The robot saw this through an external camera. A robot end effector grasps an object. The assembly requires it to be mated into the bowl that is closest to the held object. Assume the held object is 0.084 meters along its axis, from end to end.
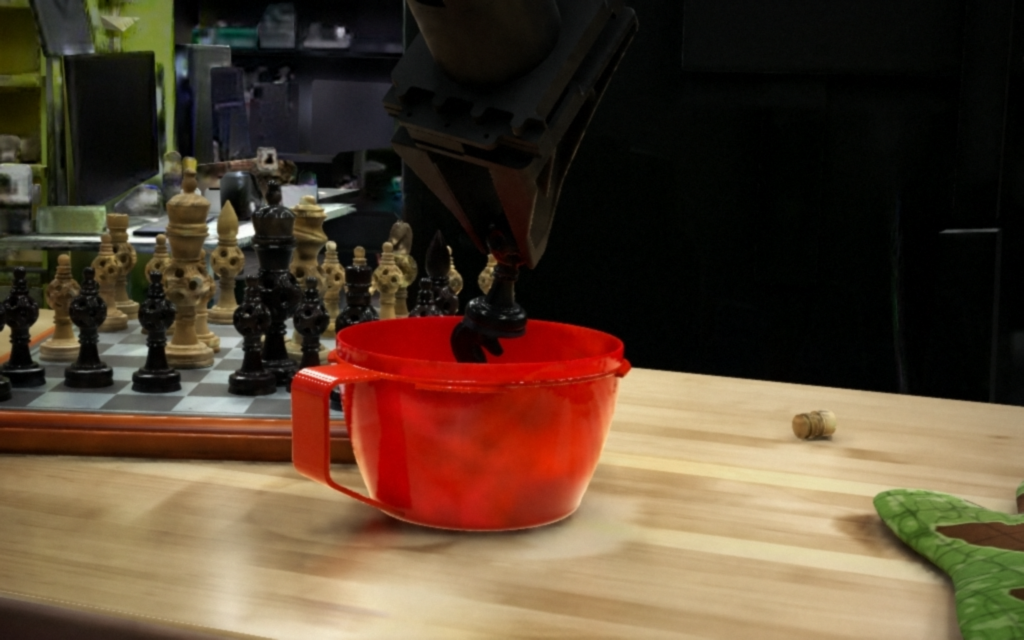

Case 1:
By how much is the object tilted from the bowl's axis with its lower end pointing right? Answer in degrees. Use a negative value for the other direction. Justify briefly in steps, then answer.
Lower end at [494, 326]
30 mm back along its center line: [506, 268]
If it were straight, that would be at [496, 264]
The difference has a component of 10.2 px right
At about 2.11 px/mm, that's 10.2 / 2.11 = 4.8 mm
Its tail end leans asin(4.8 / 30) = 9° that way, so its lower end points left
Answer: -9

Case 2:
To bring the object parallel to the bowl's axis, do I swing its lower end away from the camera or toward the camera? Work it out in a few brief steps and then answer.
If it were straight, the object would be seen about 81° from end-on
It's seen about 70° from end-on
Its tail end leans 81 - 70 = 11° toward the camera, so its lower end points away from the camera
Answer: toward
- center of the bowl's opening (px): [480, 338]
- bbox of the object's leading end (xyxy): [462, 314, 525, 339]
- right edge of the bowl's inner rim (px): [620, 342]
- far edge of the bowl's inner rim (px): [481, 316]
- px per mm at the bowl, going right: 2.1
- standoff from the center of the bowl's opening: 6.2 mm
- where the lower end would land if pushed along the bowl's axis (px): [493, 339]
